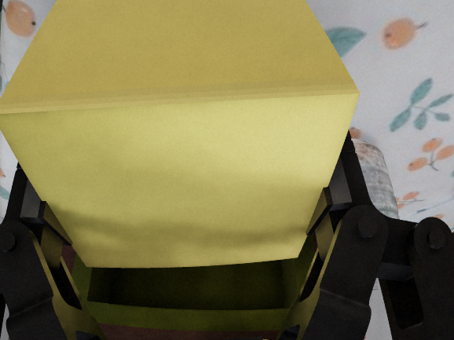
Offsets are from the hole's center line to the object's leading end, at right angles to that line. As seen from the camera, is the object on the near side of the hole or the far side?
far
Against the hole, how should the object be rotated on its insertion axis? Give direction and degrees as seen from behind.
Clockwise 4°
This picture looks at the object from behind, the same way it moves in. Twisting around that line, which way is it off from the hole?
Counterclockwise.
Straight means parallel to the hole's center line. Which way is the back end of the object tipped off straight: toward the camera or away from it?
The back end is tipped away from the camera.
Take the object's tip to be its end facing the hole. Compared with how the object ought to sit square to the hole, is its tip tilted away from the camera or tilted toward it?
Toward it
